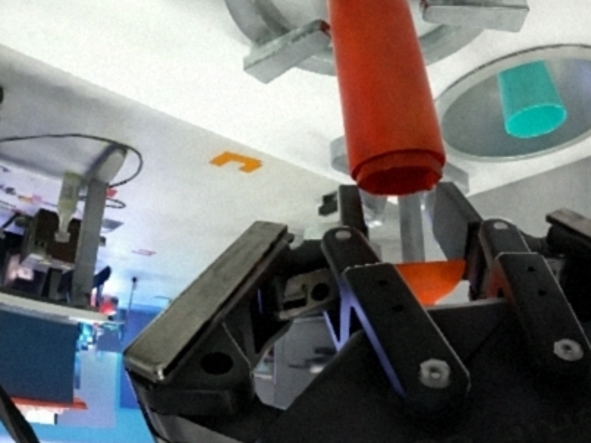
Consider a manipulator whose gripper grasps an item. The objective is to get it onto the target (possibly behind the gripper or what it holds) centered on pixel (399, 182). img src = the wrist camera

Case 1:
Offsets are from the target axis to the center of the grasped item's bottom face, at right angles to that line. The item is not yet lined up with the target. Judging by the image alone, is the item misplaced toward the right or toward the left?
Toward the right
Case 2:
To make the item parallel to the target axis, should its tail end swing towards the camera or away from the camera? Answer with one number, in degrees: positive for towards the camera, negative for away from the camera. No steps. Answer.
8
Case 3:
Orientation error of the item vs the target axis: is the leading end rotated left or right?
right
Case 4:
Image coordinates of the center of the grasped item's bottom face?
(410, 263)
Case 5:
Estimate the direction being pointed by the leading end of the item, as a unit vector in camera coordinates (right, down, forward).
[0.01, -0.95, 0.32]
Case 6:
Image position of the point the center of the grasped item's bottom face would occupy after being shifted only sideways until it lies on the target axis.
(405, 263)
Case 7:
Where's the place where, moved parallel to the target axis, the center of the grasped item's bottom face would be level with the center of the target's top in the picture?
(404, 182)
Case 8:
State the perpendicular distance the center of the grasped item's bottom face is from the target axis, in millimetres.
1.8
